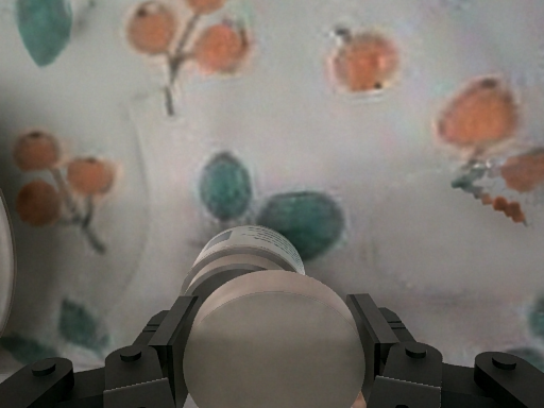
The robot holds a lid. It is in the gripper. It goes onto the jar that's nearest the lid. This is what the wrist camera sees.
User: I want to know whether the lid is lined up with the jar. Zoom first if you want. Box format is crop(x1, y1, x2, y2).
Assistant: crop(170, 98, 480, 408)
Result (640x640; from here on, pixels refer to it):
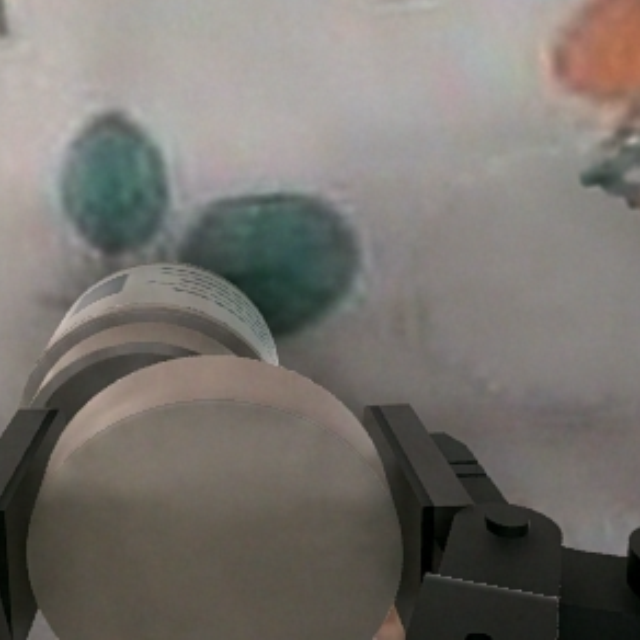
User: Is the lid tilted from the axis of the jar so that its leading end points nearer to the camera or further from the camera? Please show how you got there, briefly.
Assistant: If it were straight, the lid would be seen about 28° from end-on
It's seen about 36° from end-on
Its tail end leans 36 - 28 = 8° further from the camera, so its leading end points nearer to the camera
So: Nearer
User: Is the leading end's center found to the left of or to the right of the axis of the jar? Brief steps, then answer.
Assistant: Leading end at (214, 510), jar at (145, 468)
Gap along the axis ≈ 13.9 mm
Pushed straight on, it lands at (215, 469)
Its miss has a component of 69.6 px to the right
Scale that way ≈ 6.17 px/mm
Offset = 69.6 / 6.17 = 11.3 mm
So: Right
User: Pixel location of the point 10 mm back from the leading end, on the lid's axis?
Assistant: (214, 555)
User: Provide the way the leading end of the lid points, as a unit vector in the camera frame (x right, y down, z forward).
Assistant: [0.01, -0.31, 0.95]
